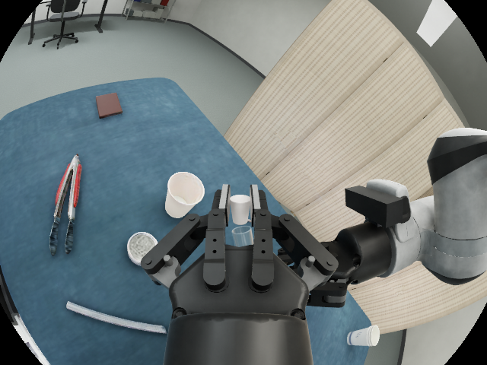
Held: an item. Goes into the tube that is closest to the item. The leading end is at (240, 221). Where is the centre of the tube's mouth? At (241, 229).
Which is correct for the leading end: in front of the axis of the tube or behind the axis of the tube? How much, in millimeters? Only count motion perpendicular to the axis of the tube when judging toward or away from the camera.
Can't tell exactly from this view: somewhere between 7.0 mm in front and 6.0 mm behind. A closer look or another angle would help.
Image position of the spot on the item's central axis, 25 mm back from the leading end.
(240, 199)
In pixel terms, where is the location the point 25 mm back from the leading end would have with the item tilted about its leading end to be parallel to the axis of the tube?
(235, 198)
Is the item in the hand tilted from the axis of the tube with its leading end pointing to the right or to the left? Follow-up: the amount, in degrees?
Left, 10°
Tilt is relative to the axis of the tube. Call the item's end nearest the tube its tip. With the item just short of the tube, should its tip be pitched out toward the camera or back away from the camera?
Out toward the camera
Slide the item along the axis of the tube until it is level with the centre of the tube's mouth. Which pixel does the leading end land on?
(241, 229)
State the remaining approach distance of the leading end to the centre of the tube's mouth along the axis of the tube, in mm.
8.9 mm
